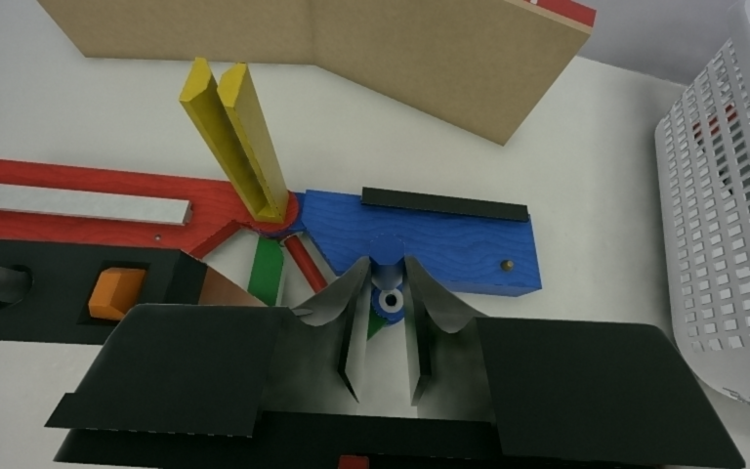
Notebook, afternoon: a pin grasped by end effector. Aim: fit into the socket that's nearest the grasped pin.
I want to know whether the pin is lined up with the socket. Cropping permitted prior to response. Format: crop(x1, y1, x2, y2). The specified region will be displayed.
crop(330, 230, 430, 330)
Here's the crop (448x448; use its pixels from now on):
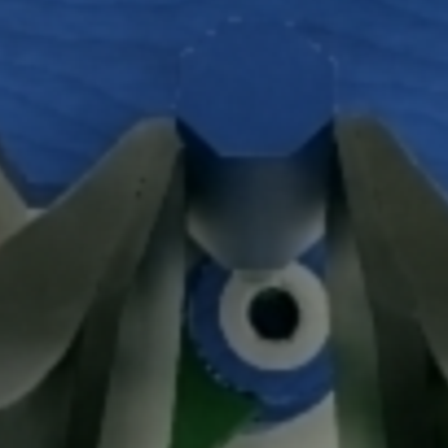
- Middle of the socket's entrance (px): (275, 313)
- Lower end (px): (255, 277)
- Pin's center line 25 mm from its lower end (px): (255, 200)
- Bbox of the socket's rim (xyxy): [245, 282, 305, 343]
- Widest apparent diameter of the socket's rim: 61 px
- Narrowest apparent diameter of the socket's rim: 58 px
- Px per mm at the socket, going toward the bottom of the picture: 7.0
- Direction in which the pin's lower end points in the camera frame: [0.03, 0.54, 0.84]
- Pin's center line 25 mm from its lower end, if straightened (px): (287, 235)
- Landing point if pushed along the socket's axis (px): (243, 293)
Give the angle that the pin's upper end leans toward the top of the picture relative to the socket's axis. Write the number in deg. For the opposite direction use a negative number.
+10
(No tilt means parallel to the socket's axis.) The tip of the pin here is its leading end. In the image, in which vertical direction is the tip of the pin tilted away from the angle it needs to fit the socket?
Down
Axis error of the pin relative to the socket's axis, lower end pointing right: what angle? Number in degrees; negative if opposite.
+8
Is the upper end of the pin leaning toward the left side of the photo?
Yes
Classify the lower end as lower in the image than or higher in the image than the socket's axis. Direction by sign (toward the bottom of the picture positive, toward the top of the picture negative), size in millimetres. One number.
-2.7
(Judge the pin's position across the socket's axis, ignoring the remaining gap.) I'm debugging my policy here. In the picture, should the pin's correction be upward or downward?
Downward
